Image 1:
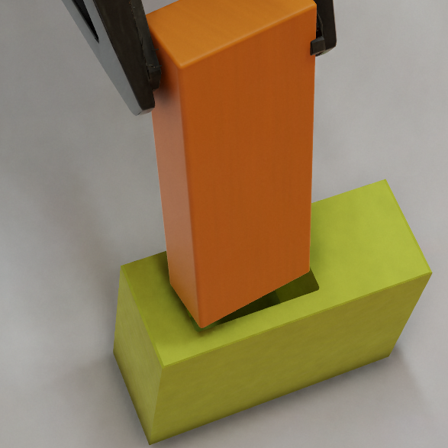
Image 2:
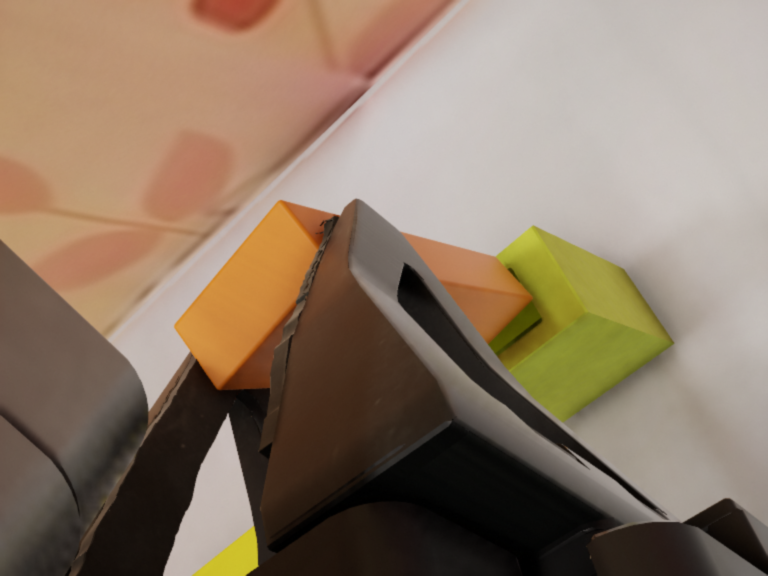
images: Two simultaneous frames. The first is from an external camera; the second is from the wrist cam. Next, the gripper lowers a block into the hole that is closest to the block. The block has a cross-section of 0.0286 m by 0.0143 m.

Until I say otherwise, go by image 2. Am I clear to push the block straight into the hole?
Not yet. Swing the block's rear end 4.1° up in the image and 10.2° away from the camera, pivoting on its leading end. Roll it 8.1° clockwise, as seen from its rear end. Shift the block 2 mm down in the image. Then slide it straight in.
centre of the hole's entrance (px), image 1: (245, 279)
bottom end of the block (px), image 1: (240, 277)
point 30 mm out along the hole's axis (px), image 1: (260, 221)
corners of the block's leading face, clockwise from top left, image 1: (169, 283), (277, 227), (310, 272), (200, 330)
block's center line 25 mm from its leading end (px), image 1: (237, 214)
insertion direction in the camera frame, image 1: [-0.15, 0.49, 0.86]
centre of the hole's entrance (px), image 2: (479, 330)
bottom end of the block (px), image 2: (473, 318)
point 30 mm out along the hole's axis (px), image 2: (407, 311)
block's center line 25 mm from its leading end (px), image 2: (427, 314)
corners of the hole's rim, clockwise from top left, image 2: (420, 340), (510, 266), (543, 320), (448, 394)
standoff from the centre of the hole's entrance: 5 mm
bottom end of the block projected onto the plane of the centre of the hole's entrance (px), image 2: (484, 321)
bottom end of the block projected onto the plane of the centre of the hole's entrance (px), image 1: (237, 286)
